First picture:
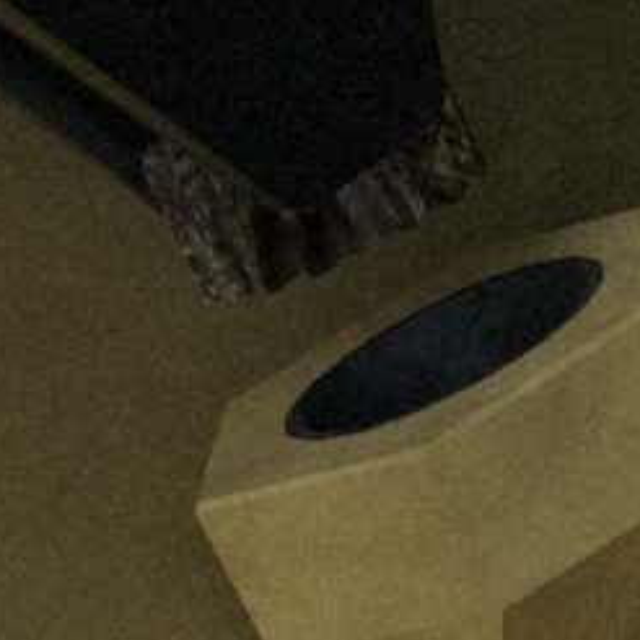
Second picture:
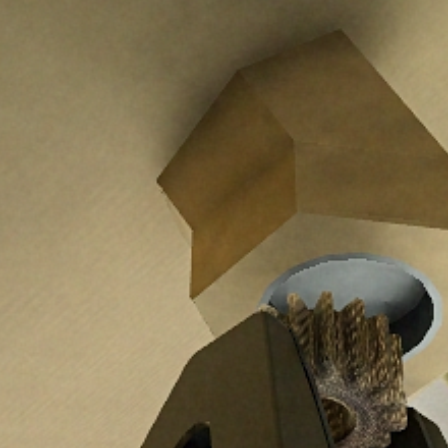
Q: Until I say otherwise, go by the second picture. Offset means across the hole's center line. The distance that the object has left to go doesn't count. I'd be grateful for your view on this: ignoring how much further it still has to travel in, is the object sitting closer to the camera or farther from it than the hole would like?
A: closer

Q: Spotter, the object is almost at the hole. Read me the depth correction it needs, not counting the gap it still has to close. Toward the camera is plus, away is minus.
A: -3.5 mm

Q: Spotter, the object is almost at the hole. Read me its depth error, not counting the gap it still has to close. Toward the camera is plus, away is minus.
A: +3.5 mm

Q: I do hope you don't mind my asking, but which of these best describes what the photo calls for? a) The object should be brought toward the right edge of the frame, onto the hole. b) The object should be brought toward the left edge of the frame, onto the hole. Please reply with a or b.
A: a

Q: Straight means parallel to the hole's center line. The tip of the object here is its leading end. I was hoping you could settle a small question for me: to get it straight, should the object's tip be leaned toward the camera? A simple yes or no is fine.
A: Yes

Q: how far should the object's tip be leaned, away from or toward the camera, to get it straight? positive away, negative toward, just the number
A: -5.1°

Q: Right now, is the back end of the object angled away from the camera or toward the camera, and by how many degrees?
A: Toward the camera, 5.1 degrees
